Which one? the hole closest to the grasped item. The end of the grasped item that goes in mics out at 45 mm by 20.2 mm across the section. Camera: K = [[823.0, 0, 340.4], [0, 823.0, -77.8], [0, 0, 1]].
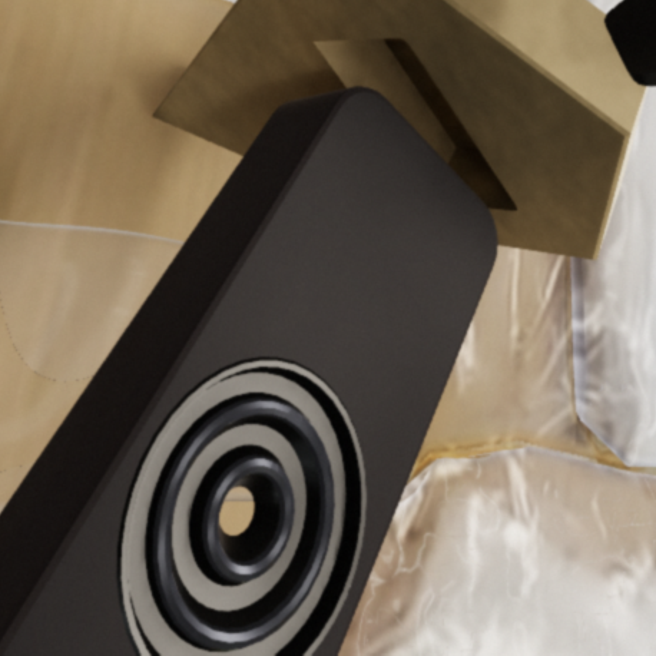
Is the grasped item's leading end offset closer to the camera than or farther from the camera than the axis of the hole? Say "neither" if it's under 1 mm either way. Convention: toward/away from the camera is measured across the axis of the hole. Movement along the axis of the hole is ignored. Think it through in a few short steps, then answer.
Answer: Leading end at (402,152), hole at (417,127)
Gap along the axis ≈ 5.0 mm
Pushed straight in, it lands at (413,132)
Its miss has a component of 6.1 px farther from the camera
Scale that way ≈ 2.61 px/mm
Offset = 6.1 / 2.61 = 2.3 mm
So: Farther
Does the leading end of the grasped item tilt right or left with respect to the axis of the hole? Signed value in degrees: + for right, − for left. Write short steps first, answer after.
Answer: Leading end at (402,152)
50 mm back along its center line: (266,415)
If it were straight, that would be at (261,413)
The difference has a component of 5.3 px right
At about 6.76 px/mm, that's 5.3 / 6.76 = 0.8 mm
Its tail end leans asin(0.8 / 50) = 1° that way, so its leading end points left
So: -1
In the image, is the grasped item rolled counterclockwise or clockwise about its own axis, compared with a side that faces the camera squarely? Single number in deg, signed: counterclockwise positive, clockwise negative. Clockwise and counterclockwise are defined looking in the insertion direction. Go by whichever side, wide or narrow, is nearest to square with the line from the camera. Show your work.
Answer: Across its leading end, its midline runs from (338,85) to (462,216)
Square to the camera, that would run from (317,104) to (491,203)
So it's rolled about 32° clockwise
So: -32
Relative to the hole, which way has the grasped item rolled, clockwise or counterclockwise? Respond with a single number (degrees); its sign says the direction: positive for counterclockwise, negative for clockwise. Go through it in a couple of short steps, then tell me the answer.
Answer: Across its leading end, its midline runs from (338,85) to (462,216)
Matched to the hole, that would run from (352,84) to (447,215)
So it's rolled about 12° counterclockwise
So: 12
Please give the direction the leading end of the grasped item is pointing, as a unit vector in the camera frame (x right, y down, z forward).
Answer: [0.46, -0.62, 0.64]
